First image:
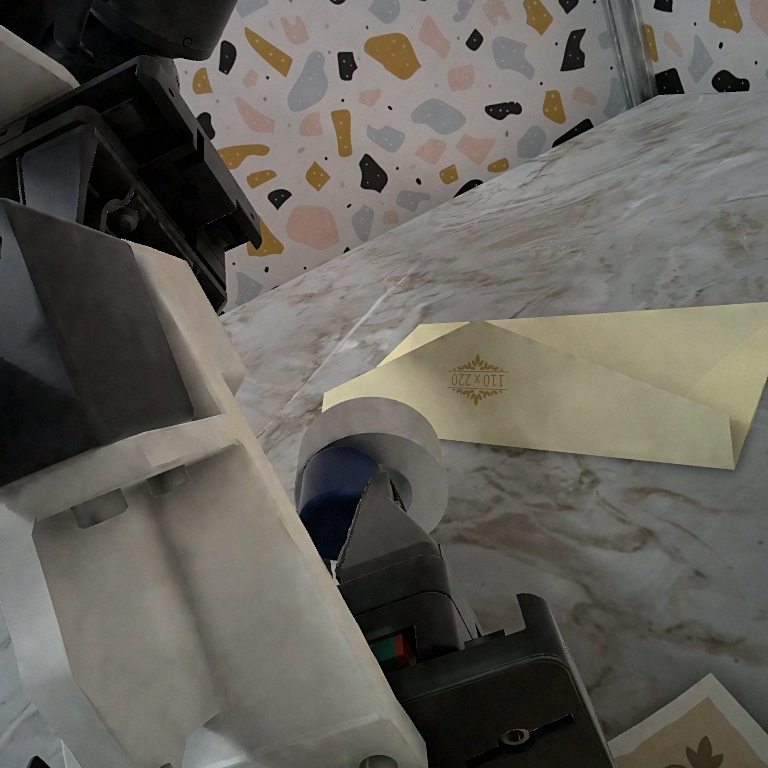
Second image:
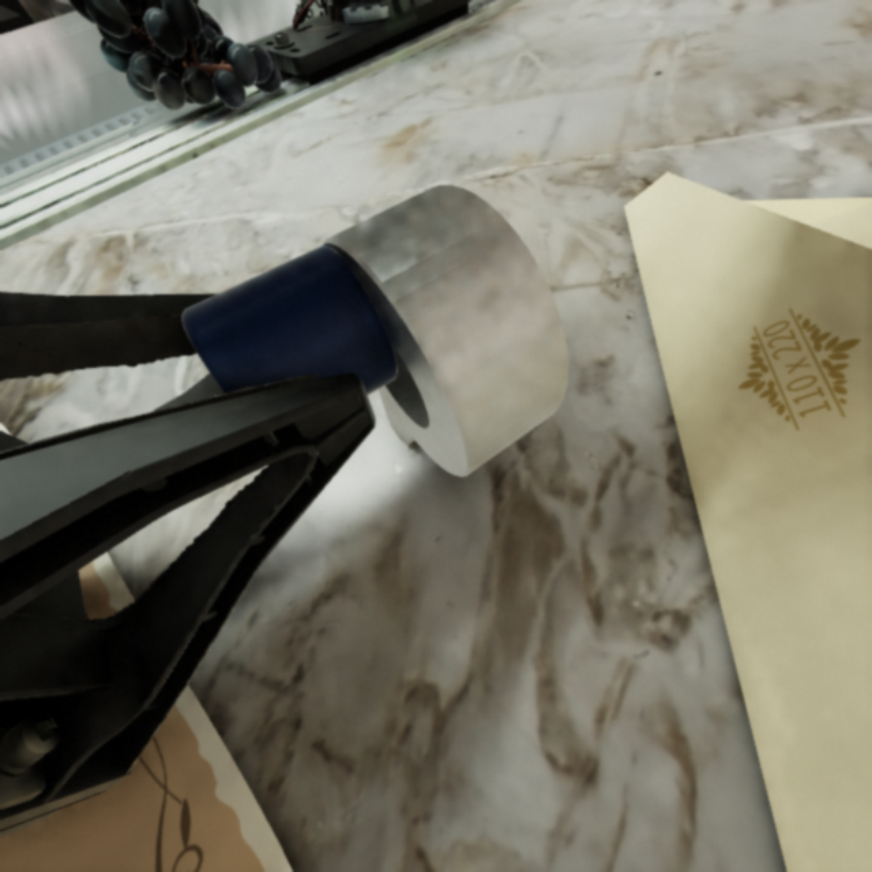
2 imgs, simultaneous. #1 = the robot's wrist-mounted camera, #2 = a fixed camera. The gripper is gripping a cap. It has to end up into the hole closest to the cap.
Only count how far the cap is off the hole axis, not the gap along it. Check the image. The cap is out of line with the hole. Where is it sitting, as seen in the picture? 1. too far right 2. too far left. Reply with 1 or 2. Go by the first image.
2
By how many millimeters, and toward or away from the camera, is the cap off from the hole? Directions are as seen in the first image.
8 mm toward the camera.
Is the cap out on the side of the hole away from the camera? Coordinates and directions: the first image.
No
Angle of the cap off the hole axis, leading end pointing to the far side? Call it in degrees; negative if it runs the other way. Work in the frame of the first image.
2
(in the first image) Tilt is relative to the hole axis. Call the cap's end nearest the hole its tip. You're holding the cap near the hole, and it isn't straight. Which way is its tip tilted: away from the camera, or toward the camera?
away
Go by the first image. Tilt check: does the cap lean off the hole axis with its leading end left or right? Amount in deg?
1° right
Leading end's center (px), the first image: [343, 479]
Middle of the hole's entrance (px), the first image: [372, 497]
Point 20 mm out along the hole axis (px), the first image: [374, 537]
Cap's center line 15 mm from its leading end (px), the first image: [341, 507]
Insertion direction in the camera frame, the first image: [-0.05, -0.46, 0.88]
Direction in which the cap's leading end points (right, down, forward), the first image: [-0.04, -0.44, 0.90]
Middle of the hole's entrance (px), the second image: [390, 372]
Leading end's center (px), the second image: [359, 318]
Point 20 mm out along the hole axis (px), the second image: [304, 424]
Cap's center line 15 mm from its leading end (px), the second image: [285, 356]
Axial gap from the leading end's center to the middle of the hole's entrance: 1 mm
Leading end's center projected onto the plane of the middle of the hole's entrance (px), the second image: [363, 315]
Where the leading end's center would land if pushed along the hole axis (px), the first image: [343, 477]
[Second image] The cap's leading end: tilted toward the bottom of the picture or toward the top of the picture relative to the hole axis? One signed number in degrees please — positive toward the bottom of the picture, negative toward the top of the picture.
1
